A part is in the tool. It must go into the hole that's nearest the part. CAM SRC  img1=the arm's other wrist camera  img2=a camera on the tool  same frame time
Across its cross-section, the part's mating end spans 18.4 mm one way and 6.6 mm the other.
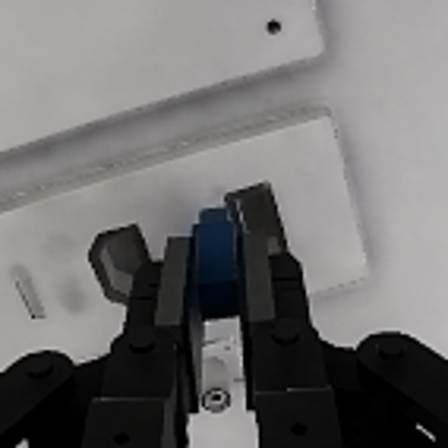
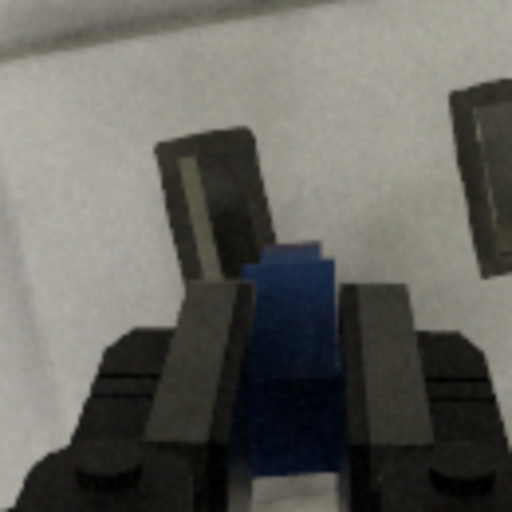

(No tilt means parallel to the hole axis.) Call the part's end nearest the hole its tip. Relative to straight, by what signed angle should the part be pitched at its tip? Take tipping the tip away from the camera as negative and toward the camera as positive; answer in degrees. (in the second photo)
+2°

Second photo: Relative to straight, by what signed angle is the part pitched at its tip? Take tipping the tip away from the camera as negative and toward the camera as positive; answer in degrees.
-2°

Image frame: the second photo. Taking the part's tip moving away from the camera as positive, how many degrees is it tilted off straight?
2°

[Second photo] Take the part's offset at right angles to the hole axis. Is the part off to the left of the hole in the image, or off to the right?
It's off to the right.

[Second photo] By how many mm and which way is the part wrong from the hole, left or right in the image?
12 mm right

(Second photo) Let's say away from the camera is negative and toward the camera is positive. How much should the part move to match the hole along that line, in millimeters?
+2 mm

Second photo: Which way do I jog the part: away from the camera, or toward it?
toward

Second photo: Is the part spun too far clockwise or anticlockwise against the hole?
clockwise

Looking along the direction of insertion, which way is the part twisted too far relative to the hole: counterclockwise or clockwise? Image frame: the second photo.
clockwise

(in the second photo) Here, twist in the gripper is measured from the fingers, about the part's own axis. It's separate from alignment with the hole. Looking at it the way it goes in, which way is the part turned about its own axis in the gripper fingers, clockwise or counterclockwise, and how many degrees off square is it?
6° counterclockwise

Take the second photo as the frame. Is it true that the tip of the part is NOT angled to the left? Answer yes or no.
no

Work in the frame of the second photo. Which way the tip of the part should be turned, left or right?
It should be turned to the right.

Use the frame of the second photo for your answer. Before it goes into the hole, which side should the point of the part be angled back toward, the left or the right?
It should be angled back toward the right.
